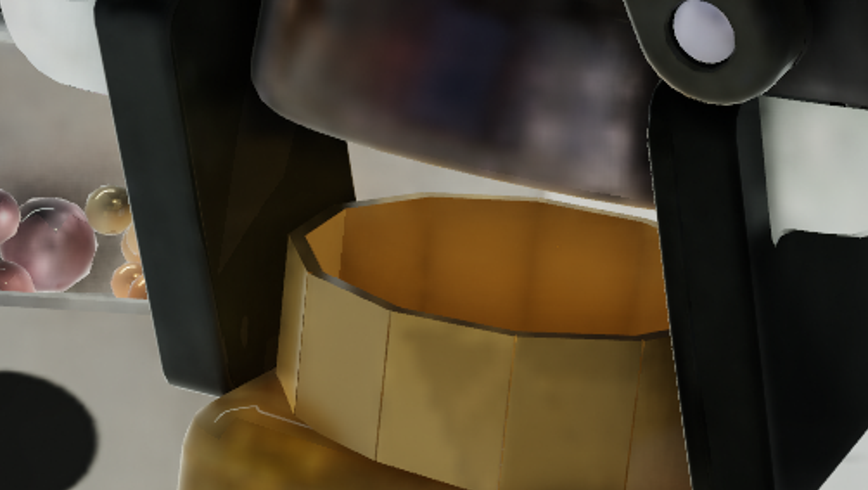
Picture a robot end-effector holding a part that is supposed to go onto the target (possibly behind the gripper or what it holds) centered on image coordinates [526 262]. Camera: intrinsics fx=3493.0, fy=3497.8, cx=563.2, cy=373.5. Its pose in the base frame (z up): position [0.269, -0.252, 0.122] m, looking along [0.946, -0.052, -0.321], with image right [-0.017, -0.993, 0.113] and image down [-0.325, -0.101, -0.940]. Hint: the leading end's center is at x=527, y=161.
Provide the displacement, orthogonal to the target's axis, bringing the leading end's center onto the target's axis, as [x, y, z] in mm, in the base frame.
[3.2, -0.9, 0.0]
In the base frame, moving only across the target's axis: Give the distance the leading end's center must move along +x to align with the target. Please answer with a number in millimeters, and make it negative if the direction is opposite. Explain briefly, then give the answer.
Move right ≈ 0.8 mm, along [-0.04, -1.00, 0.00]
Move farther from the camera ≈ 3.3 mm, along [1.00, -0.04, 0.00]
x: 0.8 × -0.04 + 3.3 × 1.0 = 3.3 mm
=> 3.3
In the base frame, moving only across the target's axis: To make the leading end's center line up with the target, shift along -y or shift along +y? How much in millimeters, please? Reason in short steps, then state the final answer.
Move right ≈ 0.8 mm, along [-0.04, -1.00, 0.00]
Move farther from the camera ≈ 3.3 mm, along [1.00, -0.04, 0.00]
y: 0.8 × -1.0 + 3.3 × -0.04 = -0.9 mm
=> 0.9 mm -y
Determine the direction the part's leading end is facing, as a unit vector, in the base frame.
[-0.16, 0.09, -0.98]
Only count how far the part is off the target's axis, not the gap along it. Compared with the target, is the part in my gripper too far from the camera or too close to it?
It's too close to the camera.
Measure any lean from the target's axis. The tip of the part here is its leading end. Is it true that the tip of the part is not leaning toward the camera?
No
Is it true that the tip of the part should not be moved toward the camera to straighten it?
Yes
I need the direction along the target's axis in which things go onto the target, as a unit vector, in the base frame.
[0.00, 0.00, -1.00]
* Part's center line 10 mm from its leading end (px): x=552, y=38
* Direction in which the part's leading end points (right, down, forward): [-0.20, 0.97, 0.16]
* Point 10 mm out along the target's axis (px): x=540, y=144
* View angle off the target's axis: 73 degrees
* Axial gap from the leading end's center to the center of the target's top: 9.3 mm
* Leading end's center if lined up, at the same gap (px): x=539, y=152
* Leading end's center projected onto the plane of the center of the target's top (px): x=515, y=273
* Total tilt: 11 degrees
